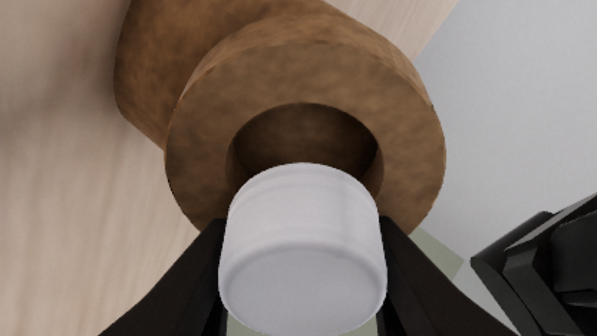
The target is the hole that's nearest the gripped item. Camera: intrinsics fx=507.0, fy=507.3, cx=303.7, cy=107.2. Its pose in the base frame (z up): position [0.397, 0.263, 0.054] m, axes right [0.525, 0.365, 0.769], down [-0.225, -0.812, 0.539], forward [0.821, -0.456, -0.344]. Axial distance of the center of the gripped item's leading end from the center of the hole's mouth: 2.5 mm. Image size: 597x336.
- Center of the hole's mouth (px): (304, 172)
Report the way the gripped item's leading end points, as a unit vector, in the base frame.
[0.80, 0.09, -0.59]
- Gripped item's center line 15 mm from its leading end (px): (302, 268)
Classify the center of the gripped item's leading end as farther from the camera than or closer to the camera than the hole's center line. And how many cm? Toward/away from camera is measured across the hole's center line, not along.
0.89 cm farther
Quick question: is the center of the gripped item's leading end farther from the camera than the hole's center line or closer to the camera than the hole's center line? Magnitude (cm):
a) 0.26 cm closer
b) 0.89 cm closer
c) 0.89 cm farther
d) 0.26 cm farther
c
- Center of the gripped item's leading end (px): (303, 211)
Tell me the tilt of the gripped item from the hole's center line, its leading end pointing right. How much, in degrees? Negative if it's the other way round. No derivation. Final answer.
-1
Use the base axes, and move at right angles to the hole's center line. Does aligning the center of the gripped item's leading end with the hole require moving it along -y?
No
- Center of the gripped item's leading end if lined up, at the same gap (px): (304, 179)
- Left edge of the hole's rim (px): (224, 170)
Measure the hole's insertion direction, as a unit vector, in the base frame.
[0.84, 0.00, -0.55]
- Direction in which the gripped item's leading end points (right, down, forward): [0.00, -0.57, 0.82]
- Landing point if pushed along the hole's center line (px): (303, 204)
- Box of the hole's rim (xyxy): [225, 102, 384, 232]
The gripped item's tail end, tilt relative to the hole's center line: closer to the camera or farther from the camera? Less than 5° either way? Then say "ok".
Farther
